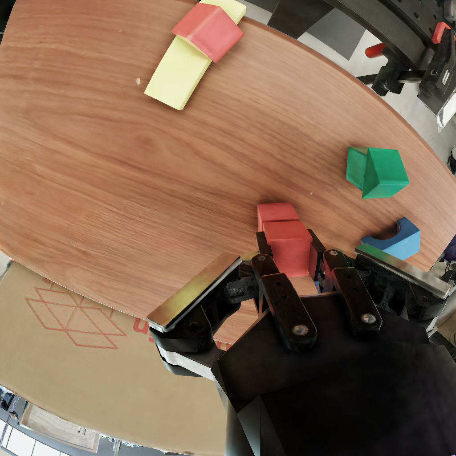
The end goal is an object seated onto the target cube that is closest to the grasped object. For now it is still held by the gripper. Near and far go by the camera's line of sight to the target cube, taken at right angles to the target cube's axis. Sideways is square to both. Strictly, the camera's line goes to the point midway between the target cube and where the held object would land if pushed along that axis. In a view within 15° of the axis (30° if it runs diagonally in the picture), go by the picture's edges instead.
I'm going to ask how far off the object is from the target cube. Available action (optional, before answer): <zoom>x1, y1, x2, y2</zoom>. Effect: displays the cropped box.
<zoom>240, 180, 340, 280</zoom>
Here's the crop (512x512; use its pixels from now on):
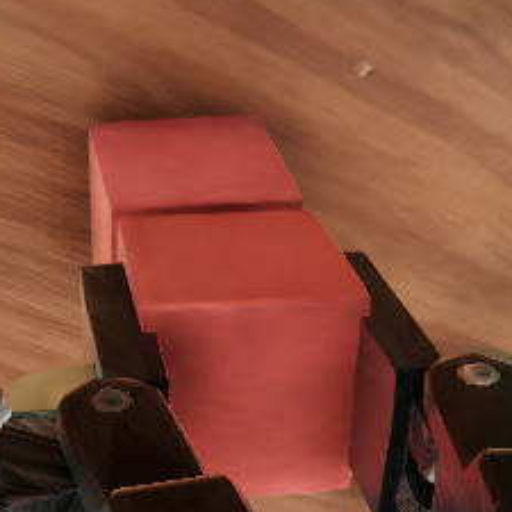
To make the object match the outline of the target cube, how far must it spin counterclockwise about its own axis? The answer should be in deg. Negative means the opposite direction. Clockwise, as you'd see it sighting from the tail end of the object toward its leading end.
1
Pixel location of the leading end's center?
(212, 301)
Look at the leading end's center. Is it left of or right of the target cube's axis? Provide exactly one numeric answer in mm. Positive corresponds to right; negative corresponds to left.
0
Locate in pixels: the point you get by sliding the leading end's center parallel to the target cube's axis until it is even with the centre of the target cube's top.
(209, 291)
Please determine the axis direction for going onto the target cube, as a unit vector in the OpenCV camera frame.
[0.00, -0.50, 0.86]
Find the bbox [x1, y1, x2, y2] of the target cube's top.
[110, 196, 305, 376]
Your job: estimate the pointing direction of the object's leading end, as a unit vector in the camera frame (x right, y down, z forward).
[0.03, -0.38, 0.93]
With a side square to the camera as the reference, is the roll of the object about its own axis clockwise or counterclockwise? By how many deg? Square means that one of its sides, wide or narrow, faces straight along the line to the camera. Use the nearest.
23° clockwise
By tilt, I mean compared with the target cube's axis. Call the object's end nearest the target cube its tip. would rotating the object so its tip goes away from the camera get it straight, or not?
no
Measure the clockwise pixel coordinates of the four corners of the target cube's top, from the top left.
(110, 209), (305, 196), (290, 361), (111, 376)
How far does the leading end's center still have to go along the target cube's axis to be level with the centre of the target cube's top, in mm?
3 mm
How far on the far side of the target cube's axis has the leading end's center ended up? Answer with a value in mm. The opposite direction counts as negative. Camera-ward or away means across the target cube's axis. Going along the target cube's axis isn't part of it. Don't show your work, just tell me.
0
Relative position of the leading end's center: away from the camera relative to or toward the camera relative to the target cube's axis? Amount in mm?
0 mm
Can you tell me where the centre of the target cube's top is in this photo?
(206, 289)
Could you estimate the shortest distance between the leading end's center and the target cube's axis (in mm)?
1
